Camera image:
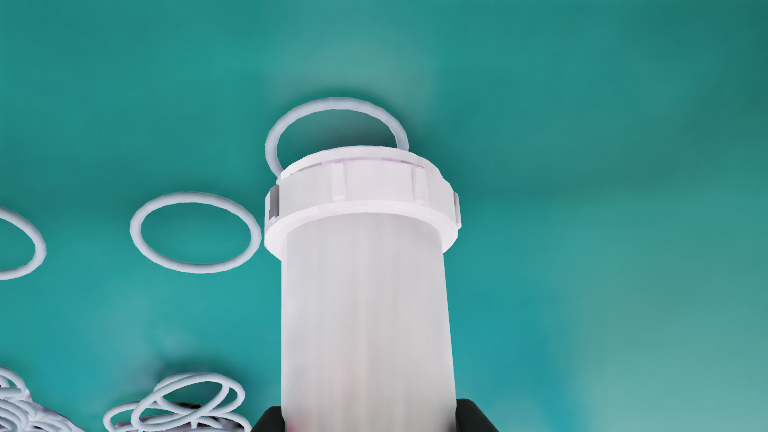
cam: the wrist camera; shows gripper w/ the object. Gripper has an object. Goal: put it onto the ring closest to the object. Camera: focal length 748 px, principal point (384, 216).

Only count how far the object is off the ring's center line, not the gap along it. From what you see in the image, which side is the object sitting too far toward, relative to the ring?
The right
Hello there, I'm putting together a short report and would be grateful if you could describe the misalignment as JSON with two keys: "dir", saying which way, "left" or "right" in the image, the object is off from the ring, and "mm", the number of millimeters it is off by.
{"dir": "right", "mm": 3}
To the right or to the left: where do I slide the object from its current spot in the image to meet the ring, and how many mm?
To the left, 3 mm
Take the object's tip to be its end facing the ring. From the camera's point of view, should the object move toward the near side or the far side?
Toward the far side.
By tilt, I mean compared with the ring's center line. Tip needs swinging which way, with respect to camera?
Away from the camera.
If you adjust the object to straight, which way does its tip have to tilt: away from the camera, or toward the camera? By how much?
Away from the camera, 15 degrees
